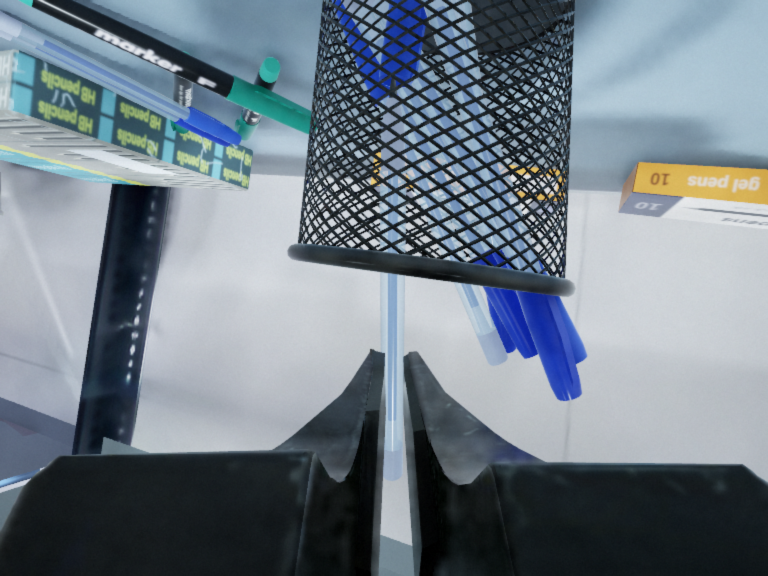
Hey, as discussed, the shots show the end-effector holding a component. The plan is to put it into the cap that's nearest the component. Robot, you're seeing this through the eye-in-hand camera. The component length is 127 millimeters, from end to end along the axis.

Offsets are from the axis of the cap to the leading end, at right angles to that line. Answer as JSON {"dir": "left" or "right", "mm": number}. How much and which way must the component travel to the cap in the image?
{"dir": "right", "mm": 1}
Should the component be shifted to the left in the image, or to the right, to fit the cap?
It should be shifted to the right.
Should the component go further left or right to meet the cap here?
right
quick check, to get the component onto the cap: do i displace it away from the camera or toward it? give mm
away from the camera, 9 mm
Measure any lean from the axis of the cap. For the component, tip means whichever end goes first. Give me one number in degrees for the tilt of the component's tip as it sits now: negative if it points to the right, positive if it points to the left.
+8°
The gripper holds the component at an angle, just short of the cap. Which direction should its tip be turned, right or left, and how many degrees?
Right, 8 degrees
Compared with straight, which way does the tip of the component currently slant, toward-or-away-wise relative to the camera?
Toward the camera
